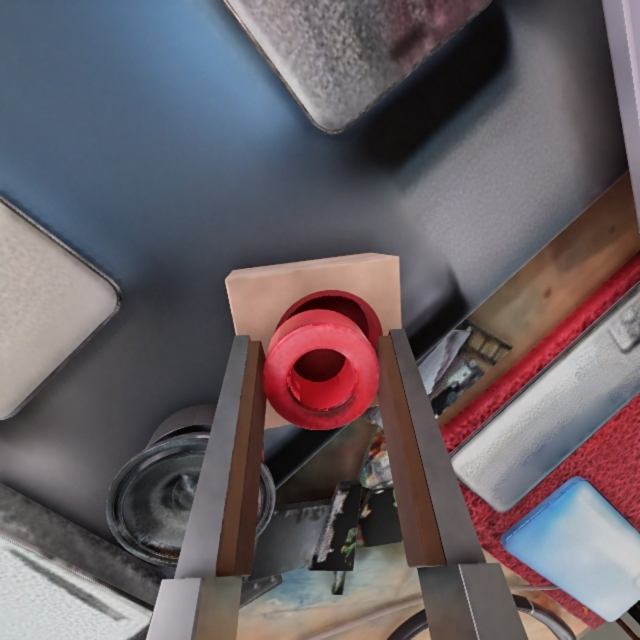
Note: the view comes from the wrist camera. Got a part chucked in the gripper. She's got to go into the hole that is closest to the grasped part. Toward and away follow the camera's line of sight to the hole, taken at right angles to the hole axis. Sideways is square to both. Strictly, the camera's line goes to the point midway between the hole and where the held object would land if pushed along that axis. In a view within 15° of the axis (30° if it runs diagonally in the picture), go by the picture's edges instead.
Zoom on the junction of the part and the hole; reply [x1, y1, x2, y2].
[190, 240, 410, 460]
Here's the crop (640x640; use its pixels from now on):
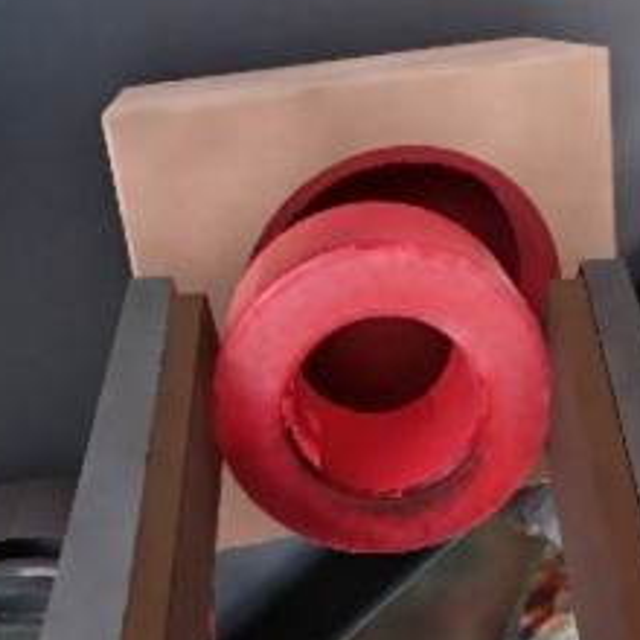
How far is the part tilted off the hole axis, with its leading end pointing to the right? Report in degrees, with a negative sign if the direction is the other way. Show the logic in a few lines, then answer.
Leading end at [373, 341]
10 mm back along its center line: [381, 382]
If it were straight, that would be at [393, 381]
The difference has a component of 10.8 px to the left
At about 10.54 px/mm, that's 10.8 / 10.54 = 1.0 mm
Its tail end leans asin(1.0 / 10) = 6° that way, so its leading end points to the right
Final answer: 6
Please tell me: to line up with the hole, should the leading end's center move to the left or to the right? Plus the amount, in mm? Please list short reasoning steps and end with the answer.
Leading end at [373, 341], hole at [406, 308]
Gap along the axis ≈ 7.0 mm
Pushed straight in, it lands at [362, 317]
Its miss has a component of 42.6 px to the left
Scale that way ≈ 8.77 px/mm
Offset = 42.6 / 8.77 = 4.9 mm
Final answer: right, 4.9 mm
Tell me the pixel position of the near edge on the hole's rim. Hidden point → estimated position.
[336, 180]
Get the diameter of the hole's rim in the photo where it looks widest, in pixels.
298 px
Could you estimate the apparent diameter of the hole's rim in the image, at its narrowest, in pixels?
272 px
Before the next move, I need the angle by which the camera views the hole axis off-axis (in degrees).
24 degrees
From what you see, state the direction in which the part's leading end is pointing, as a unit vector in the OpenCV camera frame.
[-0.07, -0.27, 0.96]
